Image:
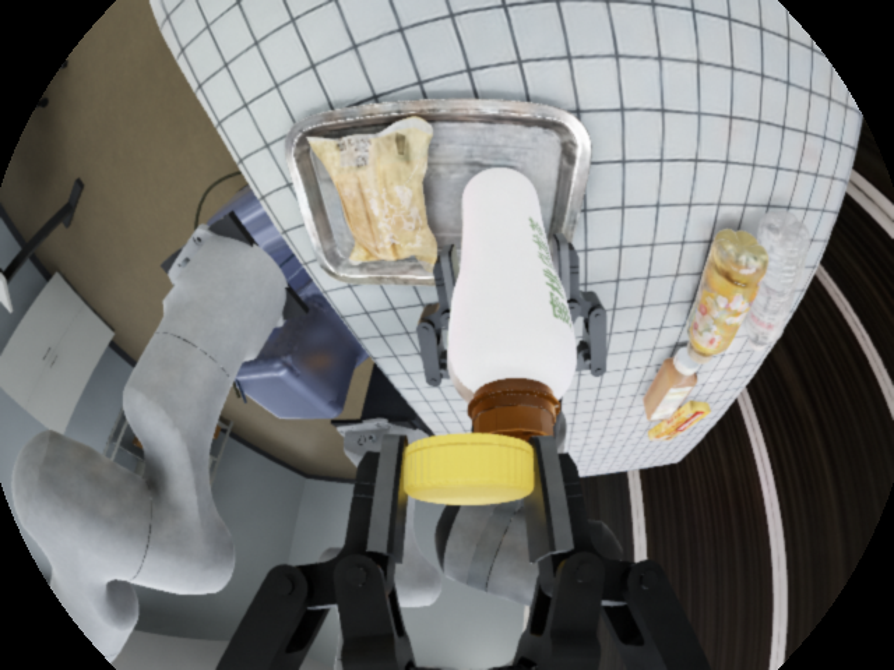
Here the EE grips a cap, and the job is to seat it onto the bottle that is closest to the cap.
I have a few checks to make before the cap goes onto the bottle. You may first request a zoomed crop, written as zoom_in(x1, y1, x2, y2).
zoom_in(280, 150, 640, 510)
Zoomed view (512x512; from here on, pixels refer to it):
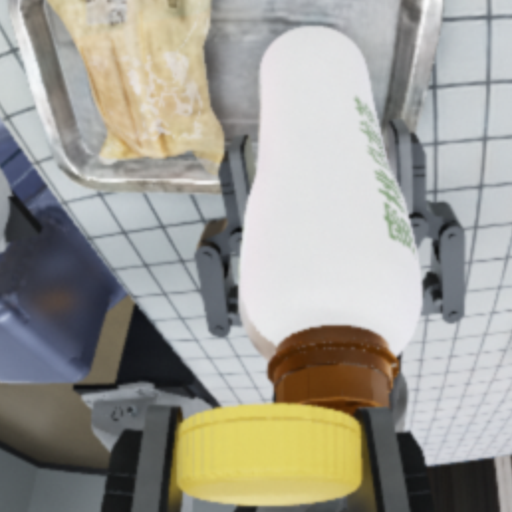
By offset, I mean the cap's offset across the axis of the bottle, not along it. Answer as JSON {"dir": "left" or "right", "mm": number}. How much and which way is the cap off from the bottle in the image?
{"dir": "left", "mm": 16}
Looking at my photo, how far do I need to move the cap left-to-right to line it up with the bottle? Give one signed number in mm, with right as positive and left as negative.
+16 mm
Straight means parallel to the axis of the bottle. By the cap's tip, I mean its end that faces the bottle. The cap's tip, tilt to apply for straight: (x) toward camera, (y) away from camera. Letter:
y
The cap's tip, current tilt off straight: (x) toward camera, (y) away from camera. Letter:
x
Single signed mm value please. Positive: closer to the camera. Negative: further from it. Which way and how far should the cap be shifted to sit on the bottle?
-31
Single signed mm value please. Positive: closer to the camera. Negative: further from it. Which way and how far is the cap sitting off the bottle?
31
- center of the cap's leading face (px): (269, 433)
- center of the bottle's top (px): (333, 420)
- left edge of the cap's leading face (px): (180, 434)
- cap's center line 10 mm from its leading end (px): (269, 477)
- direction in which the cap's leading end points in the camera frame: [0.03, -0.79, 0.61]
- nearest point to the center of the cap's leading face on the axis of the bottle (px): (333, 468)
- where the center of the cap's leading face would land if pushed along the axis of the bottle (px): (272, 374)
